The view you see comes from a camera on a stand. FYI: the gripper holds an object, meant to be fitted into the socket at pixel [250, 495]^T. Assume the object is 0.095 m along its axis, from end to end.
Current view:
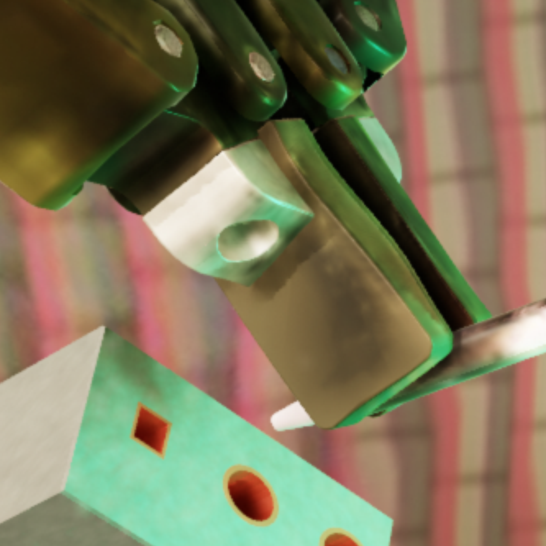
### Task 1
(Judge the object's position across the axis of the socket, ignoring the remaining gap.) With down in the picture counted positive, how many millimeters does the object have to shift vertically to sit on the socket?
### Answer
7.7 mm
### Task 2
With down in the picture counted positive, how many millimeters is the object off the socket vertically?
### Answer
-7.7 mm
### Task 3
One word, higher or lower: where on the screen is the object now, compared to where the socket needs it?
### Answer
higher
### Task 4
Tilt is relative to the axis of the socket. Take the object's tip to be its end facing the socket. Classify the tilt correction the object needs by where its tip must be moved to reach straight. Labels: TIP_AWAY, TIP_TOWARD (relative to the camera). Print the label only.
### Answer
TIP_AWAY
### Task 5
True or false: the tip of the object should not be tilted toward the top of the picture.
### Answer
True
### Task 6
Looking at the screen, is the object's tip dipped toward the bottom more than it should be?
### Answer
No
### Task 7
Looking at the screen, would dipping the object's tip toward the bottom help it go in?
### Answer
Yes
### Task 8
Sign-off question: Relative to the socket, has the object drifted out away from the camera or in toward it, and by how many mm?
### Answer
In toward the camera, 3.0 mm
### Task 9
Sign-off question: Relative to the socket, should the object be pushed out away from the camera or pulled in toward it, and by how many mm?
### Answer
Out away from the camera, 3.0 mm
